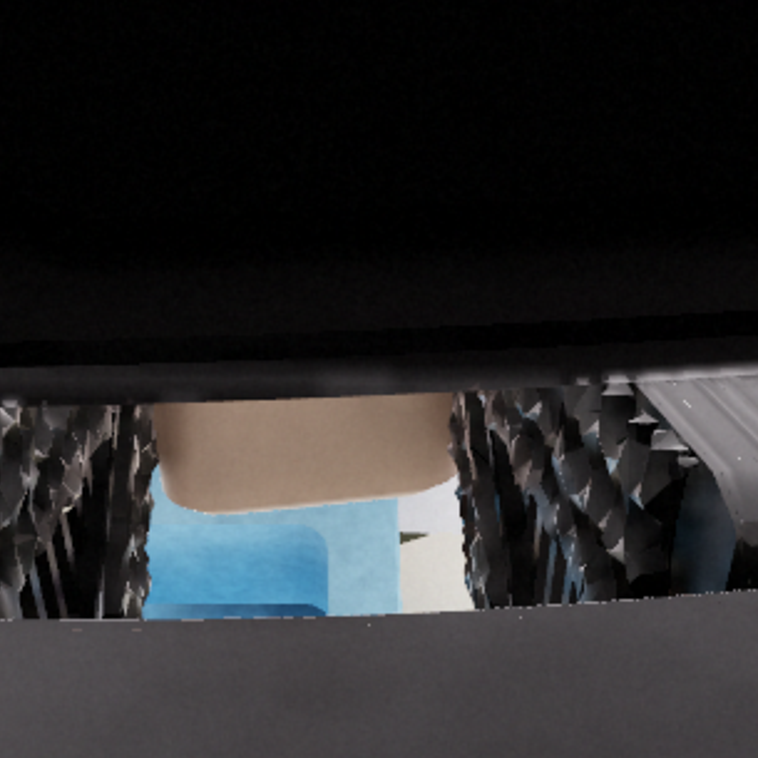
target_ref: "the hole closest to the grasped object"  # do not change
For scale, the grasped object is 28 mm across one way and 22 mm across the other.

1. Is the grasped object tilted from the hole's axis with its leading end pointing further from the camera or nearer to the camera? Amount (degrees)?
12° nearer
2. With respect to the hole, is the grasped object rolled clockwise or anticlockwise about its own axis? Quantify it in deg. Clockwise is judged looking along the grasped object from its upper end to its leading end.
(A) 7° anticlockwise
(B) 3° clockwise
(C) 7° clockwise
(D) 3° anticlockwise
A
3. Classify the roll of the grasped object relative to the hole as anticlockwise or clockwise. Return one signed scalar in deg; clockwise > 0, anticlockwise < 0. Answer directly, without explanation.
-7
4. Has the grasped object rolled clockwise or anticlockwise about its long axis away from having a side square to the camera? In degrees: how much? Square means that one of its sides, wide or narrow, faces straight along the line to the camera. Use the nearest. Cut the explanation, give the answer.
3° anticlockwise
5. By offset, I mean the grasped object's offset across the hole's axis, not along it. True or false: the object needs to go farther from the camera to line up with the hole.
False
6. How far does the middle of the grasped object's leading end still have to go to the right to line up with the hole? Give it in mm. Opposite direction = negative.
-13.7
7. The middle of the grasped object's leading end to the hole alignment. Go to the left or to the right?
left
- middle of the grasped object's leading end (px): (306, 437)
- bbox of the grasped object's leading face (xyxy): [169, 356, 458, 526]
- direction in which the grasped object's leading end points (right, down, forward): [0.01, 0.83, 0.55]
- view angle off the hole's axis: 28°
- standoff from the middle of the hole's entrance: 30.7 mm
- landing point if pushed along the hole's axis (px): (317, 586)
